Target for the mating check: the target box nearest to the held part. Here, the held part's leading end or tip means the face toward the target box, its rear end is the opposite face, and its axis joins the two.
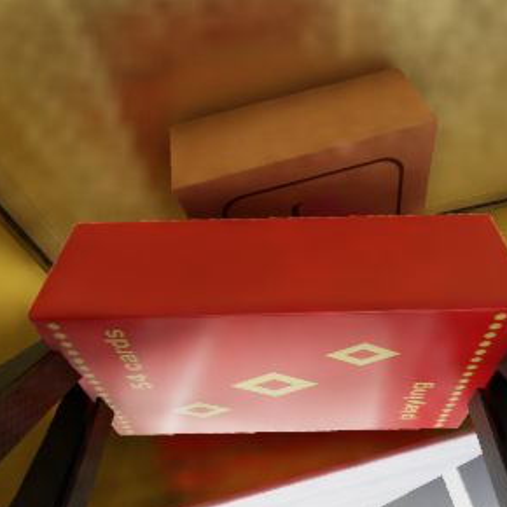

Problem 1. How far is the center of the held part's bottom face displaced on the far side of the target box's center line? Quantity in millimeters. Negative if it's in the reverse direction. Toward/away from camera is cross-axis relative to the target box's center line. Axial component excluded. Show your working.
Leading end at (285, 293), target box at (320, 233)
Gap along the axis ≈ 12.4 mm
Pushed straight on, it lands at (275, 251)
Its miss has a component of 5.1 px farther from the camera
Scale that way ≈ 2.14 px/mm
Offset = 5.1 / 2.14 = 2.4 mm
=> +2.4
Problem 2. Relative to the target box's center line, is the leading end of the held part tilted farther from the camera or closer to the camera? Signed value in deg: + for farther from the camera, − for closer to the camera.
+8
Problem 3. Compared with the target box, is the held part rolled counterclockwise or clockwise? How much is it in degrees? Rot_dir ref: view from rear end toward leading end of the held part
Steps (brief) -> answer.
Across its leading end, its midline runs from (113, 296) to (458, 289)
Matched to the target box, that would run from (122, 310) to (462, 273)
So it's rolled about 8° clockwise
=> clockwise, 8 deg
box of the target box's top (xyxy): [168, 116, 441, 312]
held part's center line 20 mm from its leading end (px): (286, 374)
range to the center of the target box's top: 10.9 cm
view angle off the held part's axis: 56 deg
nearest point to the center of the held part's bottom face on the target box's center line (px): (334, 273)
